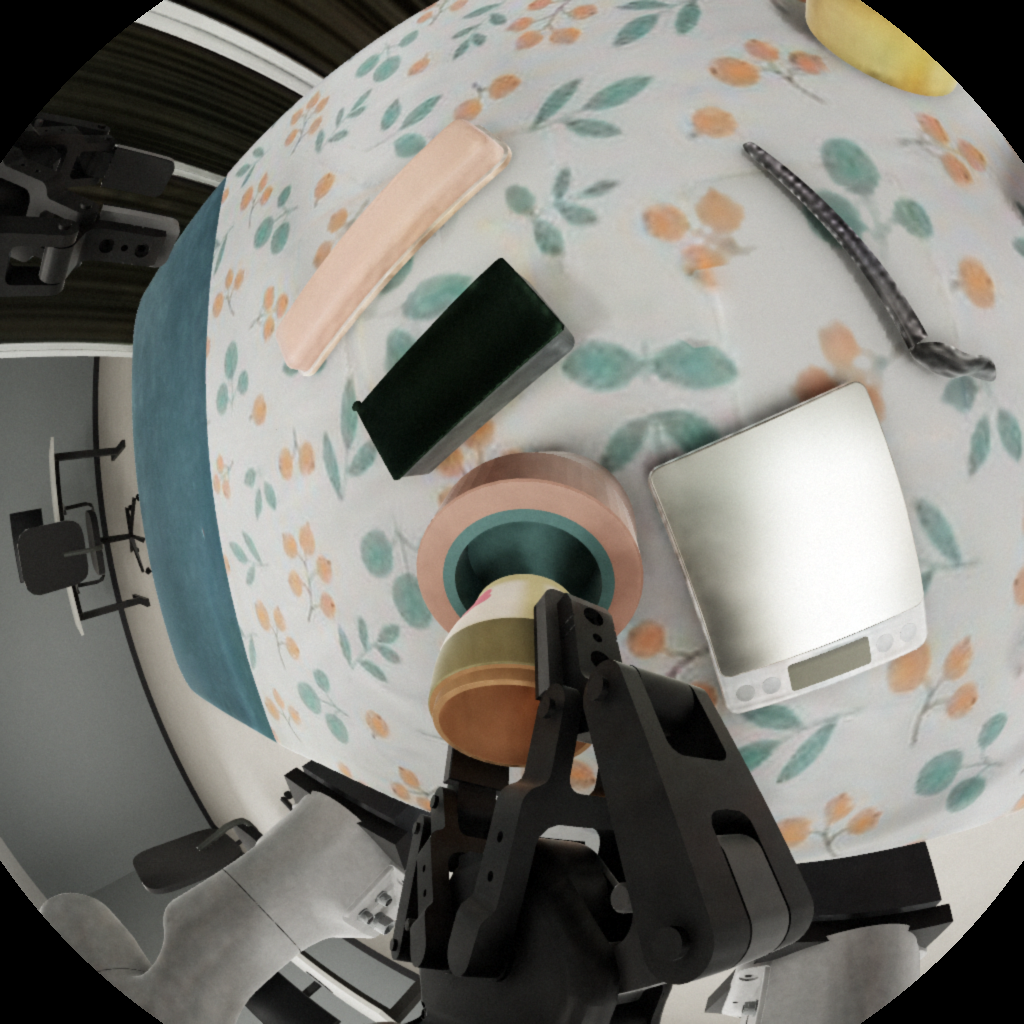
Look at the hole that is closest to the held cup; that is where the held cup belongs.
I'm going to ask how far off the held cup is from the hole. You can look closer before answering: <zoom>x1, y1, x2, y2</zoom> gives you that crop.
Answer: <zoom>360, 440, 690, 770</zoom>
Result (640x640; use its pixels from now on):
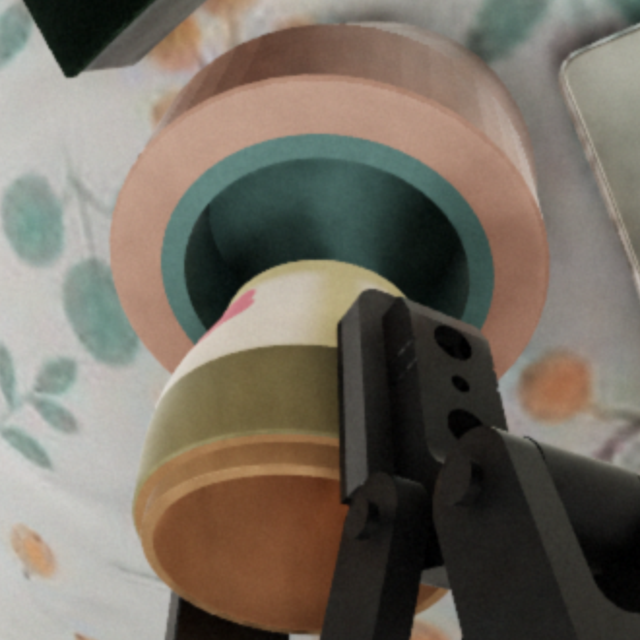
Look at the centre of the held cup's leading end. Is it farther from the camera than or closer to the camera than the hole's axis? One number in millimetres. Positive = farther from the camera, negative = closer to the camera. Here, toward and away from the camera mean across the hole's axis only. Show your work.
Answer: Leading end at (322, 334), hole at (325, 285)
Gap along the axis ≈ 3.0 mm
Pushed straight in, it lands at (323, 325)
Its miss has a component of 40.0 px farther from the camera
Scale that way ≈ 3.81 px/mm
Offset = 40.0 / 3.81 = 10.5 mm
Final answer: 10.5
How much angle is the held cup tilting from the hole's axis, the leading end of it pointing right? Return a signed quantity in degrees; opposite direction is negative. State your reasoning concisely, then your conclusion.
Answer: Leading end at (322, 334)
50 mm back along its center line: (302, 535)
If it were straight, that would be at (292, 527)
The difference has a component of 11.2 px right
At about 6.2 px/mm, that's 11.2 / 6.2 = 1.8 mm
Its tail end leans asin(1.8 / 50) = 2° that way, so its leading end points left
Final answer: -2
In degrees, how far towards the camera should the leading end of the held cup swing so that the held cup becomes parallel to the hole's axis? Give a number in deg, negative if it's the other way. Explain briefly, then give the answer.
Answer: If it were straight, the held cup would be seen about 40° from end-on
It's seen about 42° from end-on
Its tail end leans 42 - 40 = 2° farther from the camera, so its leading end points closer to the camera
Final answer: -2
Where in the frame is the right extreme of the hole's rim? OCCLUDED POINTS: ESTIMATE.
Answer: (466, 304)
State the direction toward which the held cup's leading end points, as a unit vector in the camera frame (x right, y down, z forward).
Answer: [0.09, -0.48, 0.88]
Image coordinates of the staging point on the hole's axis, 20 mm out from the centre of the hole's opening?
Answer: (315, 349)
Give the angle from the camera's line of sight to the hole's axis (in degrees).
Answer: 37°
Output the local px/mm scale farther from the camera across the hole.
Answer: 4.0
